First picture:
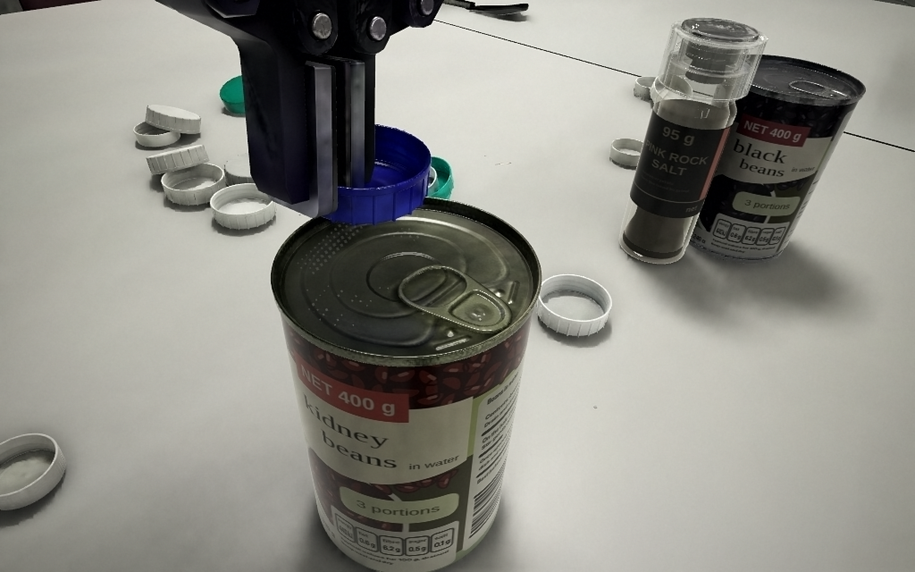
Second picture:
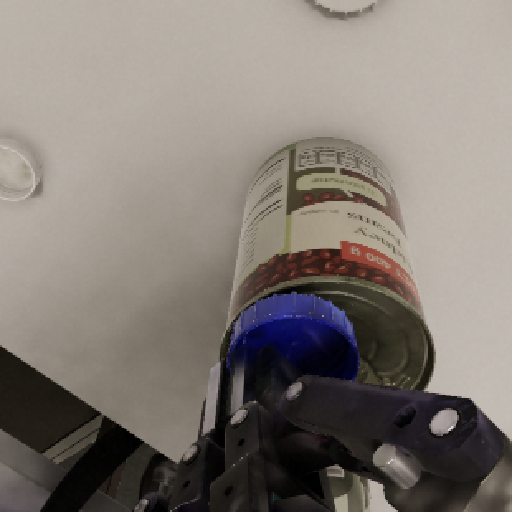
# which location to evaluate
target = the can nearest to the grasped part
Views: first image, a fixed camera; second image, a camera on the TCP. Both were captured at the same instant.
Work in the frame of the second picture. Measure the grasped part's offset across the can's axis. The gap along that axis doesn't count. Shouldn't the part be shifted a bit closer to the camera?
No
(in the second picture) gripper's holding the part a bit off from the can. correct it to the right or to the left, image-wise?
to the right
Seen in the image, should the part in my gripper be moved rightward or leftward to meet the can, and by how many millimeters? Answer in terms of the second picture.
Rightward, 11.0 mm
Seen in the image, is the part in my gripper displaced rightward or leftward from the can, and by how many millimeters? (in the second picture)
Leftward, 11.0 mm
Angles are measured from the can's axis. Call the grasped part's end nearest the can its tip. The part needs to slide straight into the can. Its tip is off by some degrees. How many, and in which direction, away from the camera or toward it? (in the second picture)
2 degrees, toward the camera.
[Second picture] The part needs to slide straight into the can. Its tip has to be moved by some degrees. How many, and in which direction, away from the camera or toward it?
2 degrees, away from the camera.
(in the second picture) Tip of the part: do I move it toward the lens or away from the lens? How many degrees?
Away from the lens, 2°
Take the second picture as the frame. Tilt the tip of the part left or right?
Right
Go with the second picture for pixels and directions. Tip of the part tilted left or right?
Left
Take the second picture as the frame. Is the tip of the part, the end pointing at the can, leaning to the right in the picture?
No
